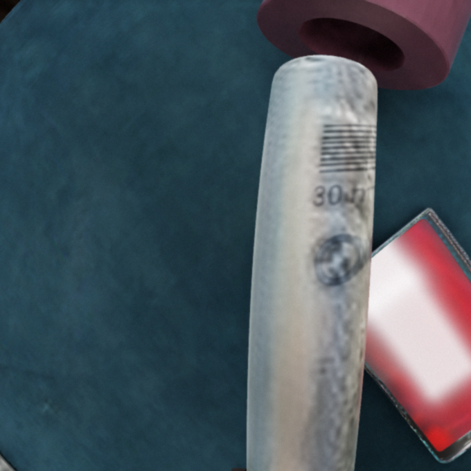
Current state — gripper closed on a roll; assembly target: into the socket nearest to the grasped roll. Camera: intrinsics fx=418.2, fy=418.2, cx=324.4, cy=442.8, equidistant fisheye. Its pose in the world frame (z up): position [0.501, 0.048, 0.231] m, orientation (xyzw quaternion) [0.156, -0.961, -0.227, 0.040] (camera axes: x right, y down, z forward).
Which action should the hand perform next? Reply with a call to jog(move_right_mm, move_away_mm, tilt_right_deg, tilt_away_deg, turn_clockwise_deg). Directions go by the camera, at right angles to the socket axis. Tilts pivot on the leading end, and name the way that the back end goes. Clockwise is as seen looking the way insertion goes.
jog(3.8, -1.2, -13, 12, 0)
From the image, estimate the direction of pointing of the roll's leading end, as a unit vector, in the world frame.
[0.25, -0.95, -0.17]
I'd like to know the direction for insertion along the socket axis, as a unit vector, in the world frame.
[0.00, -1.00, 0.00]
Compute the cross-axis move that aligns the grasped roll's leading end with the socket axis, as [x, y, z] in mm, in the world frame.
[-3.9, 0.0, 0.7]
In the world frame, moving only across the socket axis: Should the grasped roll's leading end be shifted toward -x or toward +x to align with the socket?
-x
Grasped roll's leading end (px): x=325, y=79
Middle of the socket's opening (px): x=351, y=46
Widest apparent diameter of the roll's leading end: 102 px
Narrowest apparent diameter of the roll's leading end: 48 px
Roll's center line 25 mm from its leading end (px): x=320, y=138
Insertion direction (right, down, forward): [0.32, -0.85, -0.42]
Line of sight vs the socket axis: 63°
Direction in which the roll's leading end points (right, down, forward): [0.06, -0.95, -0.29]
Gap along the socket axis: 16 mm
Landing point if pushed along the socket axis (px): x=340, y=44
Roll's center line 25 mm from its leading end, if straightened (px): x=301, y=139
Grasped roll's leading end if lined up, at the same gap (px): x=336, y=81
